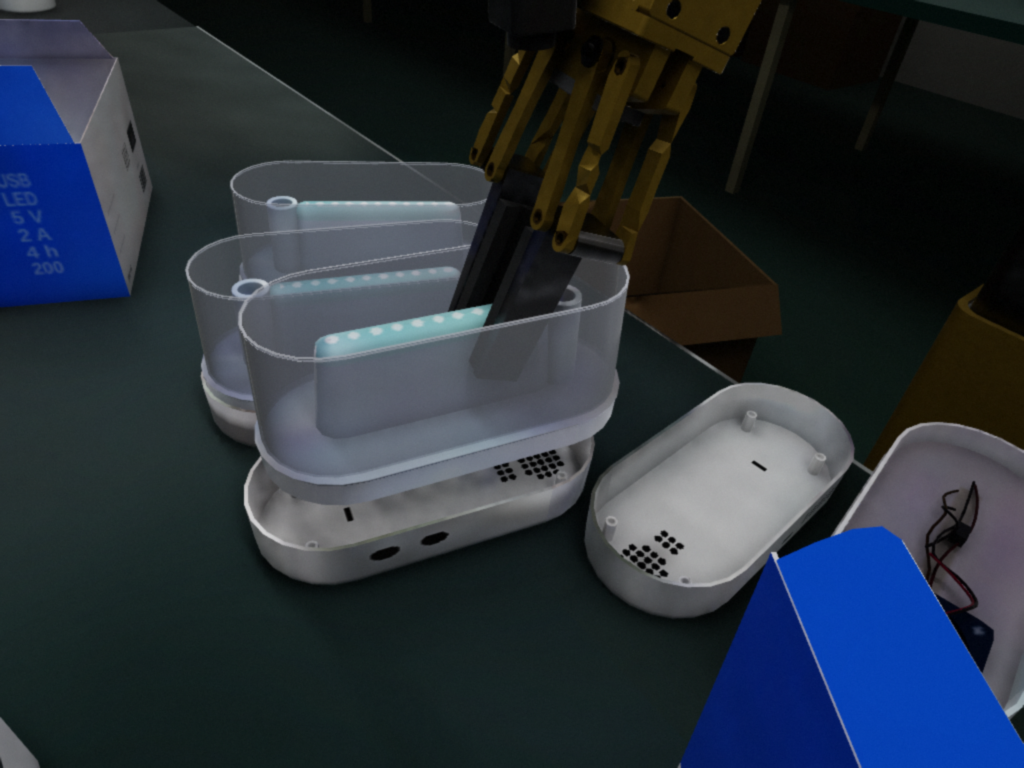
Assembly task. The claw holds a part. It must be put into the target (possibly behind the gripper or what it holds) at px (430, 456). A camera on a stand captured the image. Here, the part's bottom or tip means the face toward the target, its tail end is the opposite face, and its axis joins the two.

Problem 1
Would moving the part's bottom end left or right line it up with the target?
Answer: left

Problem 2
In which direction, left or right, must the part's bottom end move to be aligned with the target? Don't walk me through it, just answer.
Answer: left

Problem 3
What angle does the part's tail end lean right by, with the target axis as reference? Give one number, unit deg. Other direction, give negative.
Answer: -1

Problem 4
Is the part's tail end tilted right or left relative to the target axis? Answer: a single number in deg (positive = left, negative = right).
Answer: 1

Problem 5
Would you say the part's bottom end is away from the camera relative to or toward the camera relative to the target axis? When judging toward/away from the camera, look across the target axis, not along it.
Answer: away

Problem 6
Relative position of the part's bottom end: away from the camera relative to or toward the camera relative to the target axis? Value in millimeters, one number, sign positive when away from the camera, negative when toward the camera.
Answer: 3.2

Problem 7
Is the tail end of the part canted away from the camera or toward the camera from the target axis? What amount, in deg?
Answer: away, 1 degree

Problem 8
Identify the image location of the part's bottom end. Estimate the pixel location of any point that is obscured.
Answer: [448, 418]

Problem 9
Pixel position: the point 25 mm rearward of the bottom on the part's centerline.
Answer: [448, 379]

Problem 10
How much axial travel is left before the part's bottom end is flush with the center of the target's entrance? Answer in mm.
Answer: 23.6 mm

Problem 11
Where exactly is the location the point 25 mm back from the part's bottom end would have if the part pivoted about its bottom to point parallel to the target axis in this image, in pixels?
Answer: [449, 379]

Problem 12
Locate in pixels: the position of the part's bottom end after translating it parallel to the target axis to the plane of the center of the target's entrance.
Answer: [447, 452]
